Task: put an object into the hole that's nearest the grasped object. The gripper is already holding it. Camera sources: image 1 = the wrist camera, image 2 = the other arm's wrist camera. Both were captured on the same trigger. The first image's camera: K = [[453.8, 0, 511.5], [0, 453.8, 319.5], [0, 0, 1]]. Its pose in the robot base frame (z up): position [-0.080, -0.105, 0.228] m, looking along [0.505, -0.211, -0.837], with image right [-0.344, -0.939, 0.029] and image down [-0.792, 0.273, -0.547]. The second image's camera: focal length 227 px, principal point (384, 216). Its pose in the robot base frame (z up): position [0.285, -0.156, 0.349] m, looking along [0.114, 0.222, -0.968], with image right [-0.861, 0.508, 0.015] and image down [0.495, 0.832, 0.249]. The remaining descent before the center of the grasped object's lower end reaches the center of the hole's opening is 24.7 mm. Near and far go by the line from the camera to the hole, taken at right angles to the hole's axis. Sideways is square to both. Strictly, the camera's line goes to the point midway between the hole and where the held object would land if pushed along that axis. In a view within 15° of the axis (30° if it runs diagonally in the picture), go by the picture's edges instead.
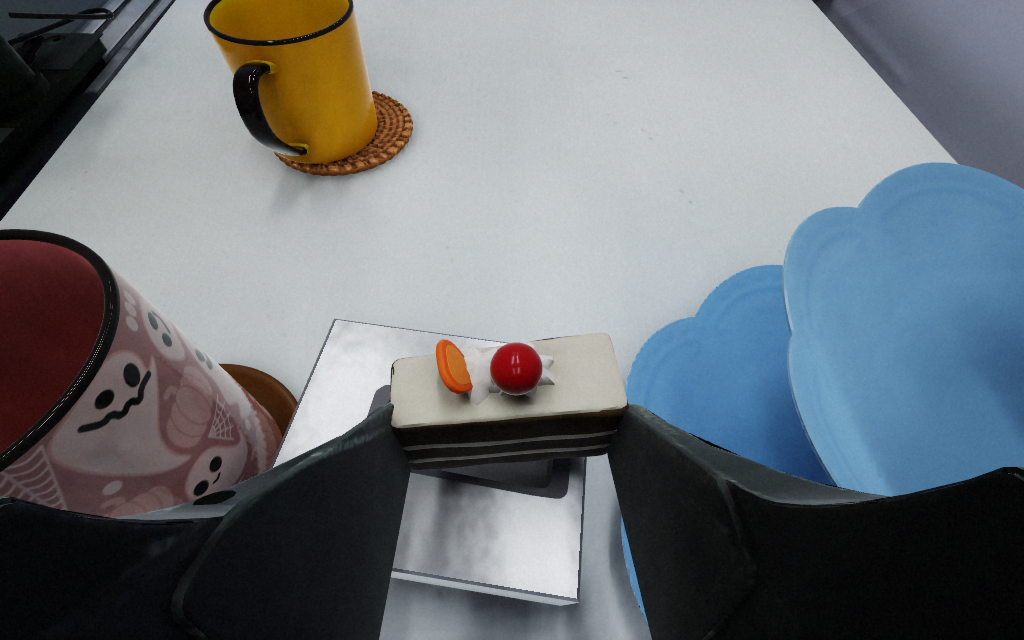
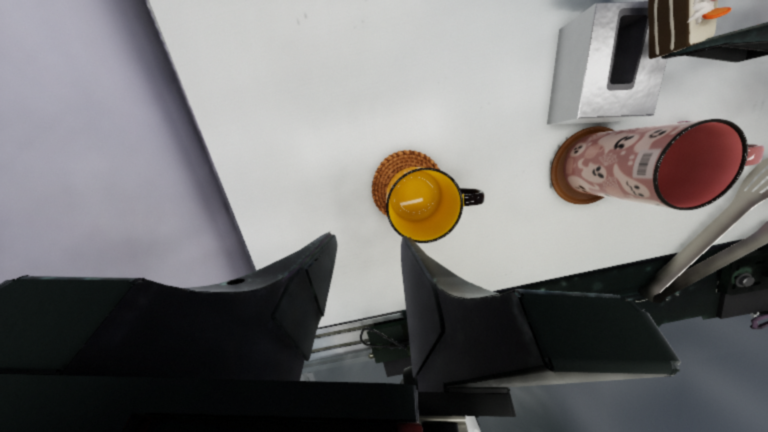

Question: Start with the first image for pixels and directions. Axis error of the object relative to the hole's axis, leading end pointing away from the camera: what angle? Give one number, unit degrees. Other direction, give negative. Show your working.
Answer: Leading end at (506, 428)
50 mm back along its center line: (506, 350)
If it were straight, that would be at (509, 358)
The difference has a component of 8.5 px further from the camera
At about 3.5 px/mm, that's 8.5 / 3.5 = 2.4 mm
Its tail end leans asin(2.4 / 50) = 3° that way, so its leading end points nearer to the camera
Answer: -3

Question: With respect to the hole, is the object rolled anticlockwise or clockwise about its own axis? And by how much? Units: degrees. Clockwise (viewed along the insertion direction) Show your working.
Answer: Across its leading end, its midline runs from (410, 437) to (598, 419)
Matched to the hole, that would run from (414, 415) to (601, 441)
So it's rolled about 14° anticlockwise
Answer: 14° anticlockwise

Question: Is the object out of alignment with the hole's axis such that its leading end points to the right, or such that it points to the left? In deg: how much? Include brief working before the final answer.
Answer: Leading end at (506, 428)
50 mm back along its center line: (506, 350)
If it were straight, that would be at (509, 358)
The difference has a component of 2.6 px to the left
At about 3.97 px/mm, that's 2.6 / 3.97 = 0.7 mm
Its tail end leans asin(0.7 / 50) = 1° that way, so its leading end points to the right
Answer: 1° right

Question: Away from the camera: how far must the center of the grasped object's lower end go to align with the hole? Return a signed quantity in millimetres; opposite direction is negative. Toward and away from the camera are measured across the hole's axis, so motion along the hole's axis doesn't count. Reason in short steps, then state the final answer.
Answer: The first image: leading end at (506, 428), hole at (467, 436)
The second image: leading end at (659, 22), hole at (627, 50)
Let g be the gap along the axis, d the offset away from the first image's camera, and s the offset to the right in the first image
s ≈ 14.3 mm
In the first image it looks 0.3 mm out along the axis: 0.33 g + 0.94 d - 0.11 s = 0.3
In the second image it looks 23.5 mm out along the axis: 0.72 g - 0.69 d + 0.09 s = 23.5
Solving: g = 24.5 mm, d = -6.6 mm
Answer: 6.6

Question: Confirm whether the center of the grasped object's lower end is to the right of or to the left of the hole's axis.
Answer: right

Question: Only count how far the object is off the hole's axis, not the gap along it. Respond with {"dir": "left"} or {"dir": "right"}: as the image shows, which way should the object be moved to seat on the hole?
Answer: {"dir": "left"}

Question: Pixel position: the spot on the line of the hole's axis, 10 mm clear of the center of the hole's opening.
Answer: (465, 427)

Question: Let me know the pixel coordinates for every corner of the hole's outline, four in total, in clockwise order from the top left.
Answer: (392, 388), (557, 412), (550, 489), (369, 461)

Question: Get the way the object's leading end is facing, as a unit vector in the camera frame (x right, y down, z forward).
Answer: [-0.01, 0.59, 0.81]

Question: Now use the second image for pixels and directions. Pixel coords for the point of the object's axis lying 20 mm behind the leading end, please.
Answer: (683, 10)

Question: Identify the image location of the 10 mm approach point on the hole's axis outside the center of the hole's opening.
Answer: (637, 46)

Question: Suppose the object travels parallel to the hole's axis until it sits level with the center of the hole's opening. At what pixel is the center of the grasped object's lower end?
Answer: (633, 34)

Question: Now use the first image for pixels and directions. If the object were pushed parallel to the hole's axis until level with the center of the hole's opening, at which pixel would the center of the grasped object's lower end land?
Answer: (505, 450)

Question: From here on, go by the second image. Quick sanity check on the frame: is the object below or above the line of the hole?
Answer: Above
